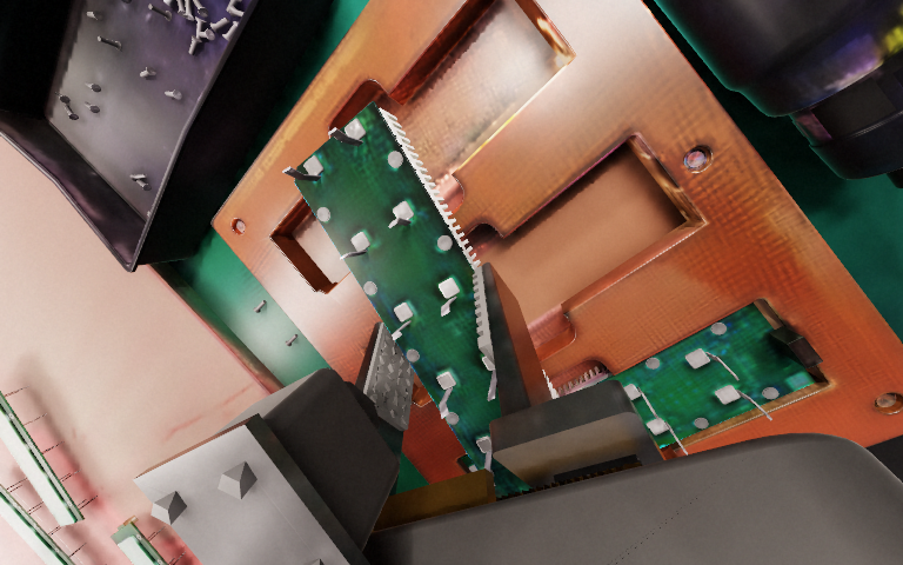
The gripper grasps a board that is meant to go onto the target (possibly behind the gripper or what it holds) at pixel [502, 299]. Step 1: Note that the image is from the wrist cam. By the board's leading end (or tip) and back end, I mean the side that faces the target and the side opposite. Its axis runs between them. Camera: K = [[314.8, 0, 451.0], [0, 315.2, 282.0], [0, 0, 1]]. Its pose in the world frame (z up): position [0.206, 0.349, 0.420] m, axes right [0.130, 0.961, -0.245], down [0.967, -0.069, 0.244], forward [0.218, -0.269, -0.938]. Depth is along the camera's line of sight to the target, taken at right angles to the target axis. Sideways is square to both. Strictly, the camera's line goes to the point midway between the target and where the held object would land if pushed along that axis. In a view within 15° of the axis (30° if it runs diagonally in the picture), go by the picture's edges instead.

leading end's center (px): (454,312)
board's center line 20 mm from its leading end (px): (442,330)
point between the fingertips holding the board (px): (444,313)
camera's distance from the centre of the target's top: 15.8 cm
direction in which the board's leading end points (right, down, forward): [0.24, -0.25, 0.94]
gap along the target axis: 21.2 mm
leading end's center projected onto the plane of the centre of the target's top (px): (464,298)
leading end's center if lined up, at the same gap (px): (497,313)

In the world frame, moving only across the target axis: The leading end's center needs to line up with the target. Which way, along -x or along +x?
+x

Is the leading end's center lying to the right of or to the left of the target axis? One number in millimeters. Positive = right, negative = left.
-16.9

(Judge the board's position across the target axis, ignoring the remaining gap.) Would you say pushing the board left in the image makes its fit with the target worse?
Yes

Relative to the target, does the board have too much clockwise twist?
Yes.

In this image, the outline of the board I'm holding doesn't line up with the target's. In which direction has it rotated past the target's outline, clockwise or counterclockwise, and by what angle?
Clockwise, 9°.

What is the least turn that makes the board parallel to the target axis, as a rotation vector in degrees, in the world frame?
[0, -1, 0]

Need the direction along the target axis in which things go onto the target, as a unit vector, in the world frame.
[0.00, 0.00, -1.00]

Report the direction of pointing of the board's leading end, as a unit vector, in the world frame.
[-0.01, -0.01, -1.00]

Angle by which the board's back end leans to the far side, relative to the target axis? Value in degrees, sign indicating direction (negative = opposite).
0

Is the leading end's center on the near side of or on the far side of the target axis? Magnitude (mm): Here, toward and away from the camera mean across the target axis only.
9.3 mm to the far side

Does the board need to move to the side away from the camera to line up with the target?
No
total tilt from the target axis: 1°
